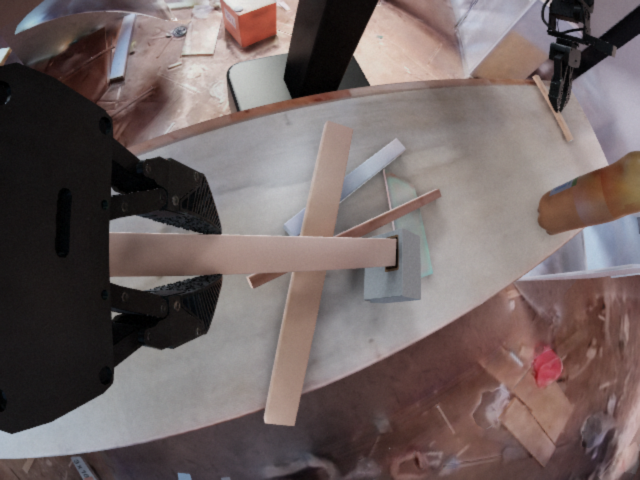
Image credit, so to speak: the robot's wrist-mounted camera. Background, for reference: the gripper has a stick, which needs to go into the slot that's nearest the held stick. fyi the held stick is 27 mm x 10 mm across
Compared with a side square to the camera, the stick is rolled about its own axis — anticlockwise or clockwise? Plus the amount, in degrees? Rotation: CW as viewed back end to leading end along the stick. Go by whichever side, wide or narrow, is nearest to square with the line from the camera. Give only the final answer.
4° clockwise
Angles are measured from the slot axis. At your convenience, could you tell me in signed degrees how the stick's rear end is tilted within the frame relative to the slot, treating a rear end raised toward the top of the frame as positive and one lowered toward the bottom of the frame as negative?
-14°
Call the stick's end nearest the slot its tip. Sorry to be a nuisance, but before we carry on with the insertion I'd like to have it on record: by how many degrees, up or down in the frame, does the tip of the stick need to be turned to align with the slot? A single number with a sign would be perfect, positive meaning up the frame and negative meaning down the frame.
-14°
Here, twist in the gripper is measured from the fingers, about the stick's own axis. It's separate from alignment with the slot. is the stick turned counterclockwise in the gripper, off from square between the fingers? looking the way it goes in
no
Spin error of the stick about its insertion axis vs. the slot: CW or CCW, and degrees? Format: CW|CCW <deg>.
CW 14
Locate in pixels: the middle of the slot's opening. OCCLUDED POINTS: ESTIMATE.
[391, 253]
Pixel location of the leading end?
[392, 252]
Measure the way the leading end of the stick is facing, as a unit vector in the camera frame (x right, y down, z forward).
[0.82, 0.01, 0.58]
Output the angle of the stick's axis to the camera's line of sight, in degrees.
41
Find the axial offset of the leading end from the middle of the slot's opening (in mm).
3.5
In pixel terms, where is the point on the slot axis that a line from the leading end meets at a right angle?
[389, 252]
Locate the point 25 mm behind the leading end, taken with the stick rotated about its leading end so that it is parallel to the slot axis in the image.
[375, 246]
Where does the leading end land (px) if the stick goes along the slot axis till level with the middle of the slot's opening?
[394, 252]
